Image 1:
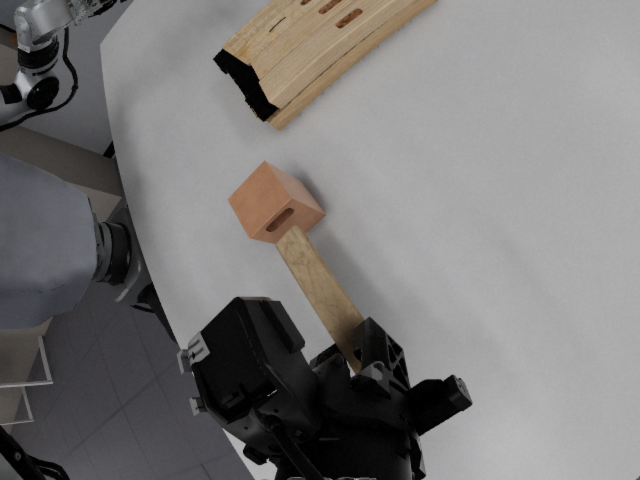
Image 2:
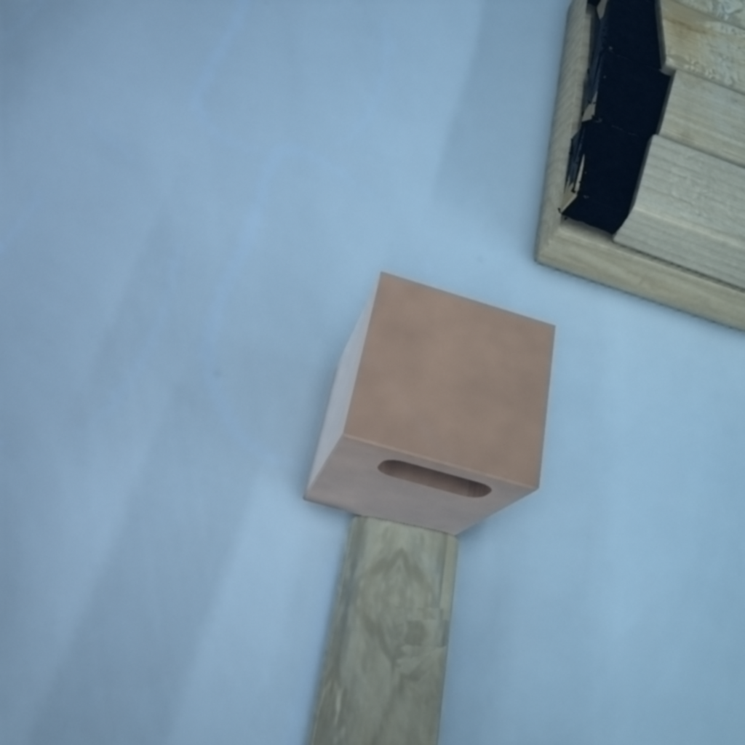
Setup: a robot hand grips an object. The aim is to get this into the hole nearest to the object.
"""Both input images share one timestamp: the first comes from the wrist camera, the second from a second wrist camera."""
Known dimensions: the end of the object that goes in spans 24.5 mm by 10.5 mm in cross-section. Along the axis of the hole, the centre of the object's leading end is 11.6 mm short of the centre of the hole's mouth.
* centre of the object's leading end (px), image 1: [287, 236]
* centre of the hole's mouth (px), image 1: [280, 220]
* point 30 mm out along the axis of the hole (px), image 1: [300, 251]
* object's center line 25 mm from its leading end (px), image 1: [304, 262]
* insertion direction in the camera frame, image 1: [-0.54, -0.75, 0.38]
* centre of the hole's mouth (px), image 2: [434, 479]
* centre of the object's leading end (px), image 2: [404, 529]
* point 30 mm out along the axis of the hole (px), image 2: [410, 616]
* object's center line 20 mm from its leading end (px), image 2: [390, 621]
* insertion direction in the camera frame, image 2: [0.20, -0.88, 0.44]
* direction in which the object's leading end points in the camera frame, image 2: [0.17, -0.85, 0.50]
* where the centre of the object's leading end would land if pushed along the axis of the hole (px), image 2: [413, 480]
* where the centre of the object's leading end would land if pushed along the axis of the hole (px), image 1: [279, 224]

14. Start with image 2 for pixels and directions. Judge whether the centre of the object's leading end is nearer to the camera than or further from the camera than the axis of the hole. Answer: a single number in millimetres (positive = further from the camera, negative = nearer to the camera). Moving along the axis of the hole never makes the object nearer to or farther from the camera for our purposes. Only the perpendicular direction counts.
3.3

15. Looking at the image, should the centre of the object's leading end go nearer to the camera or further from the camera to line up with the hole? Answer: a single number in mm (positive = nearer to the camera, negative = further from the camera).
3.3

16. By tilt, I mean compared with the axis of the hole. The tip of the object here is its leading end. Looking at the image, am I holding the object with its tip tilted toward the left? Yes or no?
Yes

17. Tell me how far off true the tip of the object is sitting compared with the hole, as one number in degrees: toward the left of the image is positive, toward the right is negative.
2°

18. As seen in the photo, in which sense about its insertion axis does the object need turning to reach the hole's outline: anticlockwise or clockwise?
clockwise

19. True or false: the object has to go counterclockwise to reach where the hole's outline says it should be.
False.

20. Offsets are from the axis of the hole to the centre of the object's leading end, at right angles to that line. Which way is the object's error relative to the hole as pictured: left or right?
Left

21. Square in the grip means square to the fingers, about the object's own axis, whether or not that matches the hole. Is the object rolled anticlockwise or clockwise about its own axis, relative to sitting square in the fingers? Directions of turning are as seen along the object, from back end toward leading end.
anticlockwise

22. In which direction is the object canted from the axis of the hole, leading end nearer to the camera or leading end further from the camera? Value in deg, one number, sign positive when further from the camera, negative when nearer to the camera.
4

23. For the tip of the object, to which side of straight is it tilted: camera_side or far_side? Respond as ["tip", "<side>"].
["tip", "far_side"]

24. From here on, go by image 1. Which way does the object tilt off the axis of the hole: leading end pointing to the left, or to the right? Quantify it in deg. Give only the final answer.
1 degree right

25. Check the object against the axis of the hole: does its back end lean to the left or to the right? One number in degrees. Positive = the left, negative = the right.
1
